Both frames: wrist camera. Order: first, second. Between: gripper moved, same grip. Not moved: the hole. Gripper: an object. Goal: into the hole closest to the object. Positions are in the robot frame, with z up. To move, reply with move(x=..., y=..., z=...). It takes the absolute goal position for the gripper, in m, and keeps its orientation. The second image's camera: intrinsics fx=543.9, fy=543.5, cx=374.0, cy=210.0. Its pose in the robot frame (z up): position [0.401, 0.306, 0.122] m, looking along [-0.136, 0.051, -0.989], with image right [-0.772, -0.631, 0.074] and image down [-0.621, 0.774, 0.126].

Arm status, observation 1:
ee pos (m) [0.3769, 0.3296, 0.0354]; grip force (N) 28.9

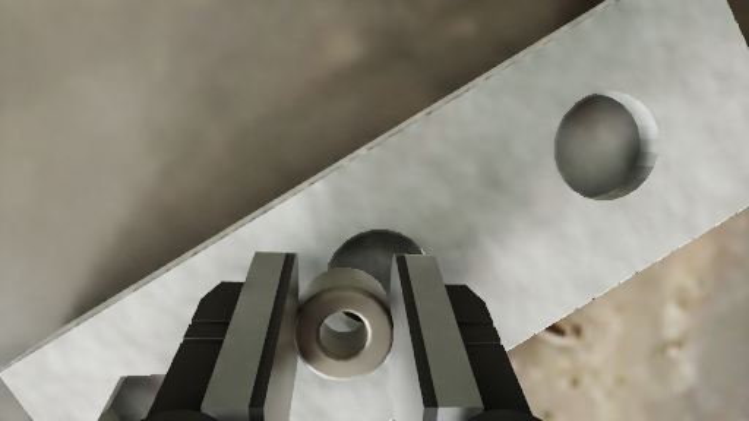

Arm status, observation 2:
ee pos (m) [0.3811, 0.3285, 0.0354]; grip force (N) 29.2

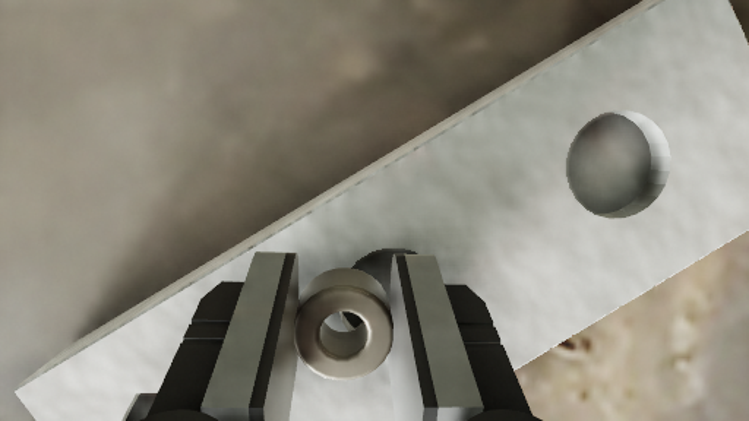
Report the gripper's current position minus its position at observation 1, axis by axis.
[0.0042, -0.0011, 0.0000]
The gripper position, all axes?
[0.3811, 0.3285, 0.0354]
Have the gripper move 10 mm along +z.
move(x=0.3811, y=0.3285, z=0.0454)
